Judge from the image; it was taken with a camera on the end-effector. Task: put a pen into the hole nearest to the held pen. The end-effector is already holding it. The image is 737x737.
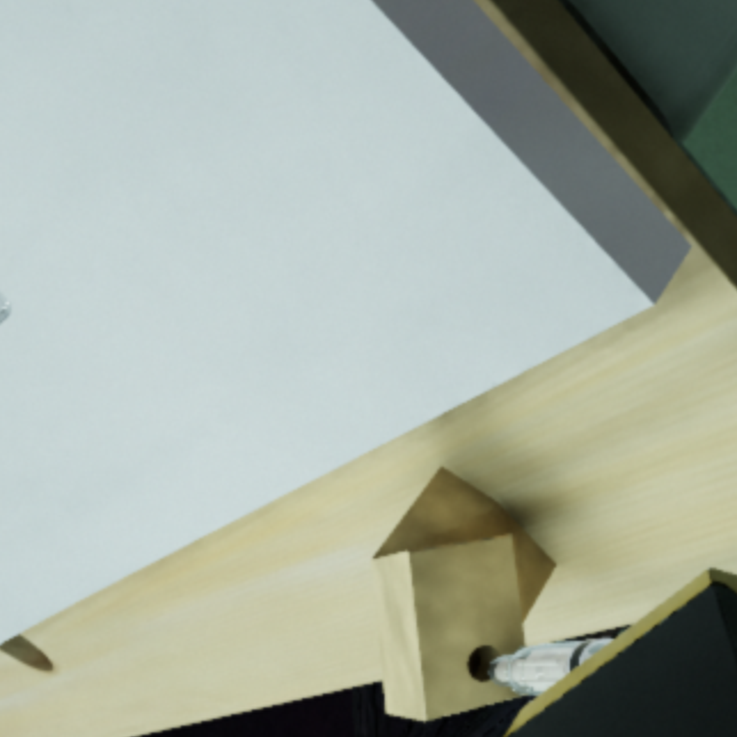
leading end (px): (501, 670)
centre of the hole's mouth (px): (484, 663)
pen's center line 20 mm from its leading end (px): (533, 669)
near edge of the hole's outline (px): (467, 662)
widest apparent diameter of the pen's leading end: 30 px
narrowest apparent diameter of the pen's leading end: 26 px
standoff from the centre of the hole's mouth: 1.1 mm
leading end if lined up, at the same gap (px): (486, 663)
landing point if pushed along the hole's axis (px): (499, 670)
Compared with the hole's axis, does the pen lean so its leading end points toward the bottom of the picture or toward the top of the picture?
down
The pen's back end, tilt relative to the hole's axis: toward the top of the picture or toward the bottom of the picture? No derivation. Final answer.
up
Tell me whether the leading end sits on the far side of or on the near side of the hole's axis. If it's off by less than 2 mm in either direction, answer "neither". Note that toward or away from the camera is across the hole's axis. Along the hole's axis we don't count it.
far side
